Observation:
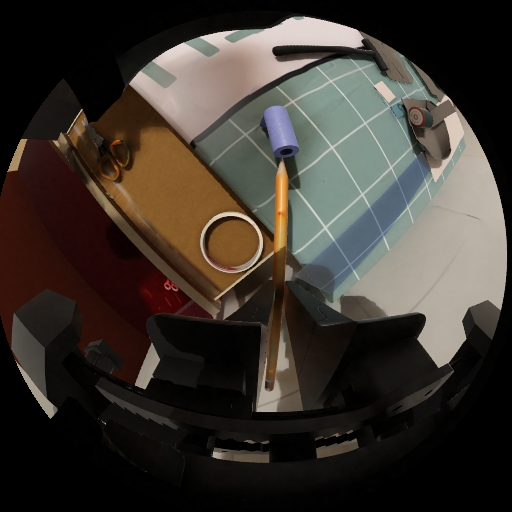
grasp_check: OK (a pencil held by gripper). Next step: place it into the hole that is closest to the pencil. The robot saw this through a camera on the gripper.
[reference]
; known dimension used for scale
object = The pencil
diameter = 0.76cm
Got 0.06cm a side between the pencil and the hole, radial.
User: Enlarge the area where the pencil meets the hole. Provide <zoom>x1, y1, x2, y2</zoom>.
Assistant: <zoom>240, 120, 340, 220</zoom>
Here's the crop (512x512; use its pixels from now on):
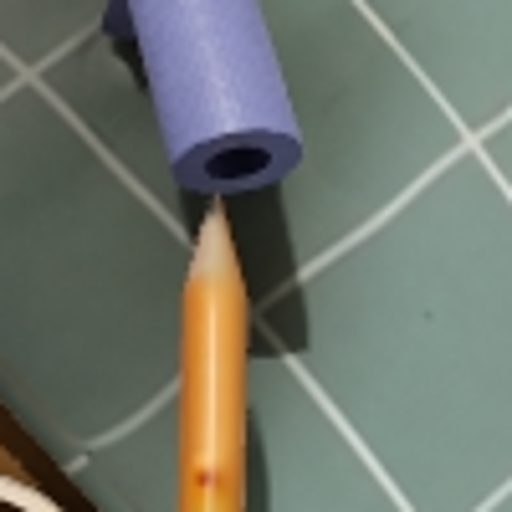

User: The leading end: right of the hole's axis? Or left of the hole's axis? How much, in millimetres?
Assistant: 3.7 mm left

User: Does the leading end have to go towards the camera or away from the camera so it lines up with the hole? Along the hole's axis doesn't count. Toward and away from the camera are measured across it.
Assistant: Away
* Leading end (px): (215, 191)
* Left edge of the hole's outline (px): (204, 170)
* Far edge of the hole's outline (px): (241, 177)
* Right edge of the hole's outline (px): (271, 156)
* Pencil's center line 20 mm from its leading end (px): (214, 339)
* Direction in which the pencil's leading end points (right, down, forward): [0.04, -1.00, -0.09]
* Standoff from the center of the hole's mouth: 5.3 mm
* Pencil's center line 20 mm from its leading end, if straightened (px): (249, 337)
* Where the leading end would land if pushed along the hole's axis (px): (206, 155)
